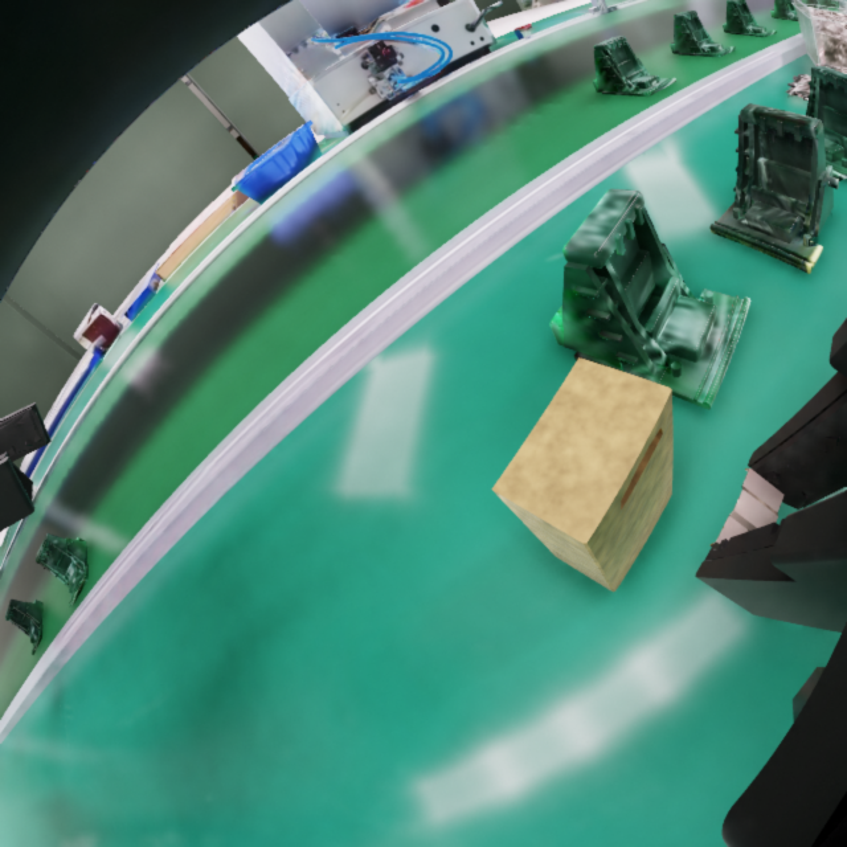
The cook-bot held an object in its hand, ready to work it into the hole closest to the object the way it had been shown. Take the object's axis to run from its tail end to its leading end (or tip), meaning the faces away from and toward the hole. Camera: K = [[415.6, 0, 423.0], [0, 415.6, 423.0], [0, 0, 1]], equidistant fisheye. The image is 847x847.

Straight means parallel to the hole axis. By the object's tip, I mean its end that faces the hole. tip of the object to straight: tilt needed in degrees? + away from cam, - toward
+23°
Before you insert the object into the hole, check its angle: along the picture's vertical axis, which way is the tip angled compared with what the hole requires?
Up
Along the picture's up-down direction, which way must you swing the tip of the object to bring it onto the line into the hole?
Downward
